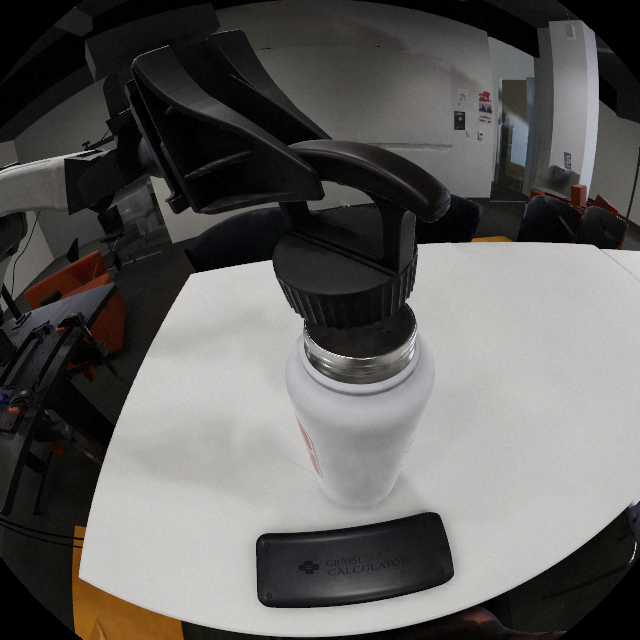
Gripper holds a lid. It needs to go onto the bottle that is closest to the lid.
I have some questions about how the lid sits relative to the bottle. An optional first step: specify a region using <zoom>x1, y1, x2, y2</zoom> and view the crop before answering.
<zoom>200, 30, 510, 340</zoom>
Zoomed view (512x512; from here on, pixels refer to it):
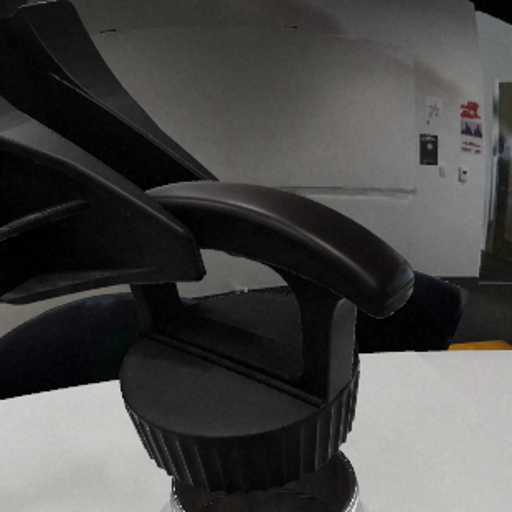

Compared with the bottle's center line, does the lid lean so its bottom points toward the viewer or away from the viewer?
away

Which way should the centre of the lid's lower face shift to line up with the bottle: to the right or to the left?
right

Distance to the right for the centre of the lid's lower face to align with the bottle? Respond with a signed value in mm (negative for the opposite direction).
5.0

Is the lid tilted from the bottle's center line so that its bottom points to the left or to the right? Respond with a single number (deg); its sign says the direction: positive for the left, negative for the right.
-4

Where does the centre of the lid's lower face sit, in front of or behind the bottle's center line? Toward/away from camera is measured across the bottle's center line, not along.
behind

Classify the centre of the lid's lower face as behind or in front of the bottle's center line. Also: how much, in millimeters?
15.1 mm behind
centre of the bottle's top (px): (264, 474)
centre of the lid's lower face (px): (245, 407)
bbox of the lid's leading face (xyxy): [140, 344, 354, 494]
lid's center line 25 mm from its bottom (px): (234, 341)
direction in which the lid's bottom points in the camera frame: [0.19, 0.62, 0.76]
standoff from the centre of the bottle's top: 15.0 mm
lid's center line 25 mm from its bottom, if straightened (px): (241, 332)
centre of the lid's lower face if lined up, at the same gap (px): (263, 433)
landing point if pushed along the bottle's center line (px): (247, 446)
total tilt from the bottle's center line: 12 degrees
